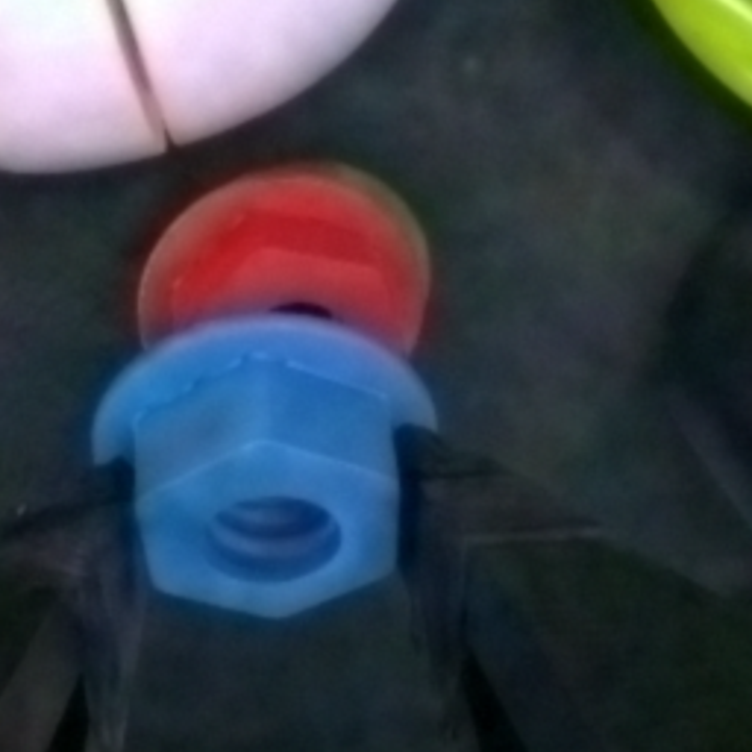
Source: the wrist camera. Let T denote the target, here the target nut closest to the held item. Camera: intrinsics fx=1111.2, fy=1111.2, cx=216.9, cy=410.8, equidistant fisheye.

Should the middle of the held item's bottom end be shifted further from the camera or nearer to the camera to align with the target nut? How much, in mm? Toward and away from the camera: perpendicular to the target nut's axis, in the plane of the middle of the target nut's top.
1.1 mm nearer
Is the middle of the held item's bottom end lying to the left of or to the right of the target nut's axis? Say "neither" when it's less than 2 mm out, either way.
left
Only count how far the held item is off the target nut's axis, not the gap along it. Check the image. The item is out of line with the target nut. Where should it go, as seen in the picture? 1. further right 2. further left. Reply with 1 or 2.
1
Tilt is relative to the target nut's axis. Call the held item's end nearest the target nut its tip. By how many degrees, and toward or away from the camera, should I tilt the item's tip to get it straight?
14 degrees, away from the camera.
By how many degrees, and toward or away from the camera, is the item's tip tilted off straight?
14 degrees, toward the camera.
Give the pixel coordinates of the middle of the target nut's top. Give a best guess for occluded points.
(297, 357)
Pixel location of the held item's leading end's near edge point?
(226, 311)
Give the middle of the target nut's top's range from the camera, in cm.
12.2 cm
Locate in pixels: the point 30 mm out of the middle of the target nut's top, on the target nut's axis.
(342, 522)
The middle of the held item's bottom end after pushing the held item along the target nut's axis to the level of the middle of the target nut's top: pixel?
(252, 377)
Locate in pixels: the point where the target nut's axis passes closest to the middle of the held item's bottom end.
(313, 416)
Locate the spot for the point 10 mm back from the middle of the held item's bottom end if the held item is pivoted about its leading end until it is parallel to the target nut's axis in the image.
(275, 495)
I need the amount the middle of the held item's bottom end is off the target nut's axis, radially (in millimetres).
5.4
